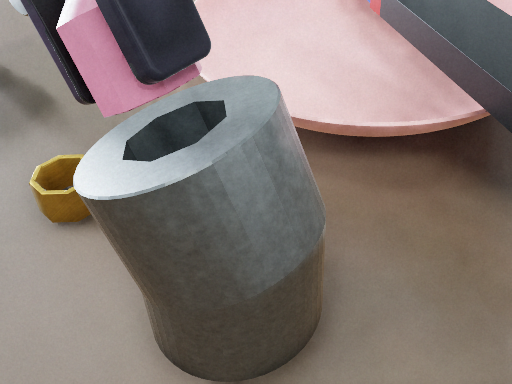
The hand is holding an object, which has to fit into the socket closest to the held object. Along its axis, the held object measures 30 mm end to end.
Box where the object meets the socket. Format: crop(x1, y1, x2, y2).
crop(30, 30, 240, 240)
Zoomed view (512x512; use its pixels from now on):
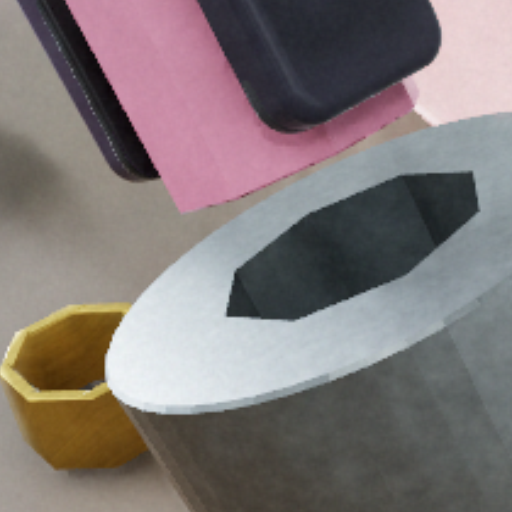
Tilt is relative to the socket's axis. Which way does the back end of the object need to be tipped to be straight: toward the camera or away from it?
The back end needs to be tipped toward the camera.
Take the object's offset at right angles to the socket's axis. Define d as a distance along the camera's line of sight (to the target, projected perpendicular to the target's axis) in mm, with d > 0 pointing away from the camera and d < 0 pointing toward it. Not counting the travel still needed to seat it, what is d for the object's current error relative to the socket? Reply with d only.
-3.2
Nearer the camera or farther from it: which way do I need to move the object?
Farther from it.
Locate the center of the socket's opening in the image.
(352, 242)
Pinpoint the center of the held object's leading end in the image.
(304, 153)
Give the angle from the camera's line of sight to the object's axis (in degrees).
84 deg
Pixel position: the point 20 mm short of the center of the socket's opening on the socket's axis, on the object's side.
(273, 88)
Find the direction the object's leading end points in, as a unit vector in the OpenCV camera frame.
[0.40, 0.86, 0.32]
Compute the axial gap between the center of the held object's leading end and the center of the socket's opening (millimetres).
12.9 mm
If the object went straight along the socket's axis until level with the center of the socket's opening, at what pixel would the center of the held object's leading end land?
(354, 251)
